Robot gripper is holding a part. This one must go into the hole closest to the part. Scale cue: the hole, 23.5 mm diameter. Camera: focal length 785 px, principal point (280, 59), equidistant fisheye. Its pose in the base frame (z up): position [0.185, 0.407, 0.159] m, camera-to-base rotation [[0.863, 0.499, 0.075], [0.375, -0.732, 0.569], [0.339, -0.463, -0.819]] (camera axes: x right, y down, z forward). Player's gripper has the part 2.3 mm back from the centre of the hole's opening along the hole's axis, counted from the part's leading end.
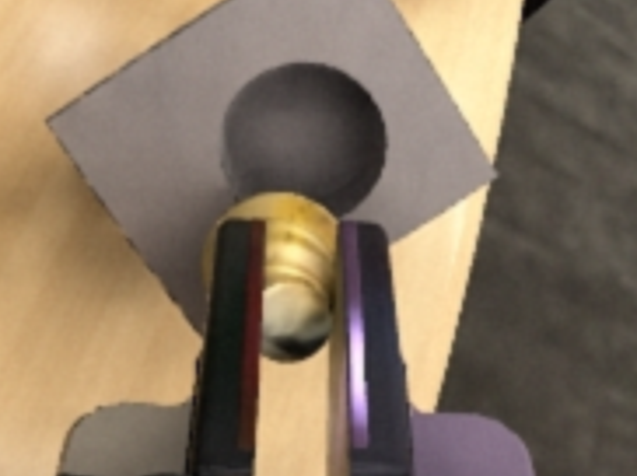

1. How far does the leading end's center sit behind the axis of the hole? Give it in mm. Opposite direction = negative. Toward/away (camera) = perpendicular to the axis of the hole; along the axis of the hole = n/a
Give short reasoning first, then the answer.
Leading end at (276, 264), hole at (303, 146)
Gap along the axis ≈ 2.3 mm
Pushed straight in, it lands at (276, 258)
Its miss has a component of 109.1 px away from the viewer
Scale that way ≈ 6.72 px/mm
Offset = 109.1 / 6.72 = 16.2 mm
Answer: +16.2
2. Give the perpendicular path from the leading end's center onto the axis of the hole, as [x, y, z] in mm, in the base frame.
[-5.2, 12.4, 10.5]
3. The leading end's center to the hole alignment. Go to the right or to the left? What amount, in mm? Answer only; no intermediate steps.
Right, 5.3 mm
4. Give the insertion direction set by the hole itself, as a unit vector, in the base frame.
[0.00, 0.65, -0.76]
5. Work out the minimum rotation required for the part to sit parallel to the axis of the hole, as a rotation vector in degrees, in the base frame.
[5, 1, 1]
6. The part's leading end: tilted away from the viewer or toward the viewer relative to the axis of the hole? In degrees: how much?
Away, 5°
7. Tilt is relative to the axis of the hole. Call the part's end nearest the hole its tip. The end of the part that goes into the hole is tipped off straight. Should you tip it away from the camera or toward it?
toward
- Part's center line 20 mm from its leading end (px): (282, 312)
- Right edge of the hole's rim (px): (387, 138)
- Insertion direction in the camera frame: [-0.02, -0.12, 0.99]
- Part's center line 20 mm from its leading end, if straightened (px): (278, 326)
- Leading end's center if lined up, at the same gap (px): (304, 150)
